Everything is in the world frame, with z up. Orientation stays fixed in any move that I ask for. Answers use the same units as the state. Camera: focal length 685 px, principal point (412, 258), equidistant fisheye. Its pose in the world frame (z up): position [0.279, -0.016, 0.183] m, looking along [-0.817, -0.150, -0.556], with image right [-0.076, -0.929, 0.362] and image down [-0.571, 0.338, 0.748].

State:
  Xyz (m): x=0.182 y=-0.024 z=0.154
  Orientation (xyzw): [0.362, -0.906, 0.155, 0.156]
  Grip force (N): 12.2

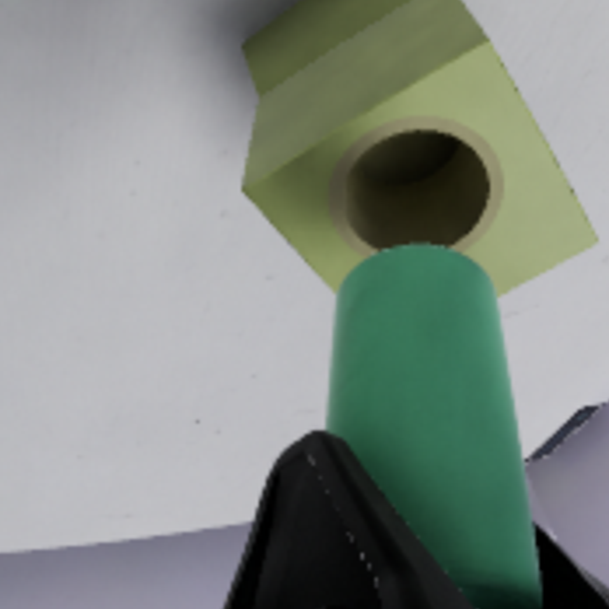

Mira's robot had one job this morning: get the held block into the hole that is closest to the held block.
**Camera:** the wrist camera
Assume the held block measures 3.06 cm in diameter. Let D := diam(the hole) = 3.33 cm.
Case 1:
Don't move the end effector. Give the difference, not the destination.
x=0.000 y=0.000 z=0.000
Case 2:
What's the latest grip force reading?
12.2 N
